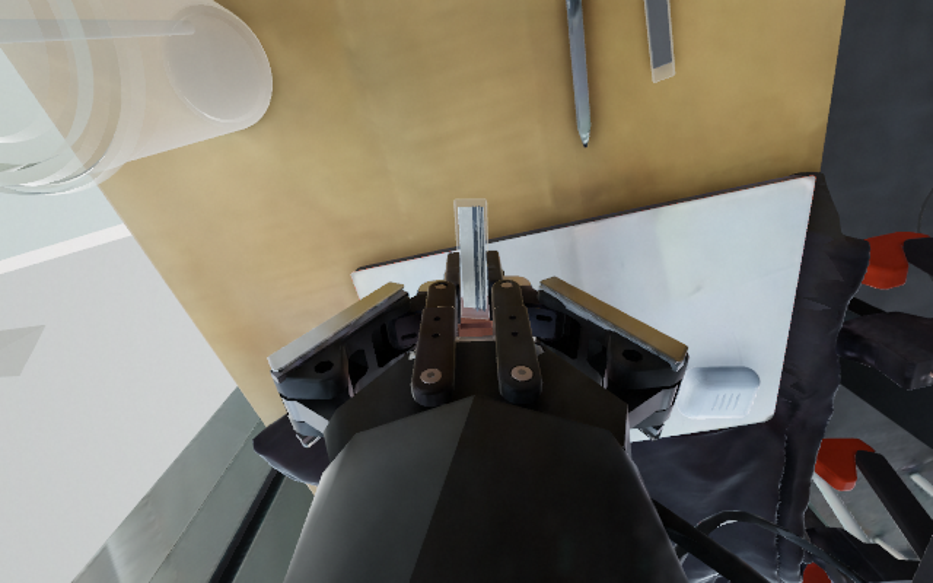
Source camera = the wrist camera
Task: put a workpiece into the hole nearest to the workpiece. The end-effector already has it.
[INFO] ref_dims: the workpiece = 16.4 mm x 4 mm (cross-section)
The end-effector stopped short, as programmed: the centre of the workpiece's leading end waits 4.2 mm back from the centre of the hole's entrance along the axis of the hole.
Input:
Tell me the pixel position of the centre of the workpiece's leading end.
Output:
(475, 317)
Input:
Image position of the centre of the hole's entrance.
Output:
(476, 325)
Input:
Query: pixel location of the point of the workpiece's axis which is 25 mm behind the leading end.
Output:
(473, 277)
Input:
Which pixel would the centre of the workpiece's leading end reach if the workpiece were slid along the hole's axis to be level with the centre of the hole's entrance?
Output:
(475, 323)
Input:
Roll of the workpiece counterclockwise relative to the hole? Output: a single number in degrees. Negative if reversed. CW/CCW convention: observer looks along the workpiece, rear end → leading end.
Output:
-12
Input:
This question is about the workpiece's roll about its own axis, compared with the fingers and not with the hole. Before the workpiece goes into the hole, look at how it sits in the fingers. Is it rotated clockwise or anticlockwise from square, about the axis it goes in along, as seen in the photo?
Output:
It's rotated clockwise from square.
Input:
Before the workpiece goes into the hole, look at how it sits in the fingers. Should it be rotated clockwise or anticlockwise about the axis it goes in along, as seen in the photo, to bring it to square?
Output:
It should be rotated anticlockwise.
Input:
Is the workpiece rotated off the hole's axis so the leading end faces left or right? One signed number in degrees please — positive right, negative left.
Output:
0
